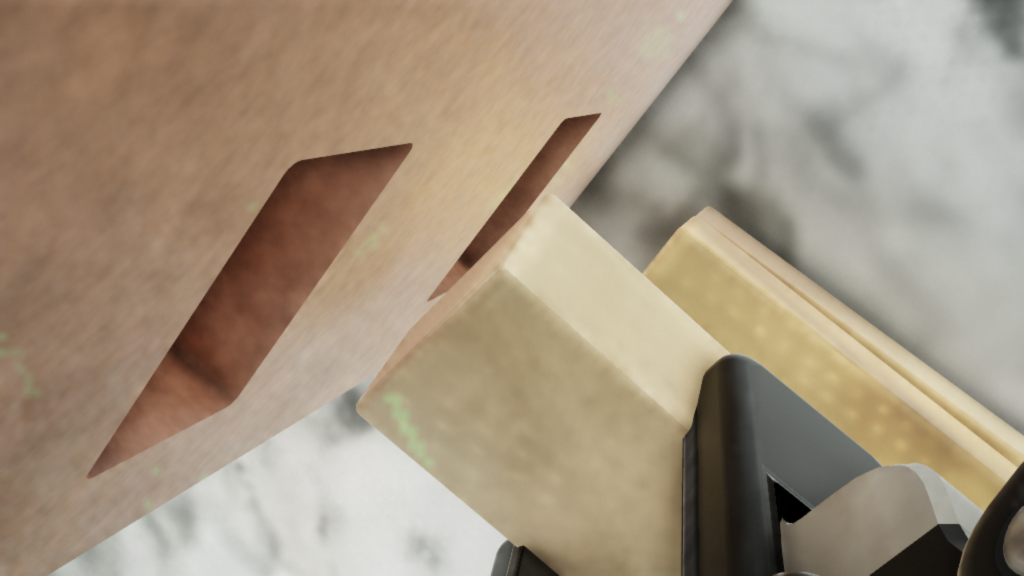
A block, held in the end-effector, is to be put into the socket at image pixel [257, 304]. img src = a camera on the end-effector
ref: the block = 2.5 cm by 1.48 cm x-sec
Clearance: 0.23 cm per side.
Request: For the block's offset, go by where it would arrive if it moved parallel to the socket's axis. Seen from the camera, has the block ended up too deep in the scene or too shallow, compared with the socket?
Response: Too deep
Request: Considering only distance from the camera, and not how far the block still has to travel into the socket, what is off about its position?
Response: It is too far from the camera
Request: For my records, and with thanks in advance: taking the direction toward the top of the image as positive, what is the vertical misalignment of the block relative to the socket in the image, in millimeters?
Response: +11 mm
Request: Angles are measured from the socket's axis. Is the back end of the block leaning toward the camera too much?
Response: No
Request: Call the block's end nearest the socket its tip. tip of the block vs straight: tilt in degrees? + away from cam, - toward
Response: -14°
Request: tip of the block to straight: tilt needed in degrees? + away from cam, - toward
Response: +14°
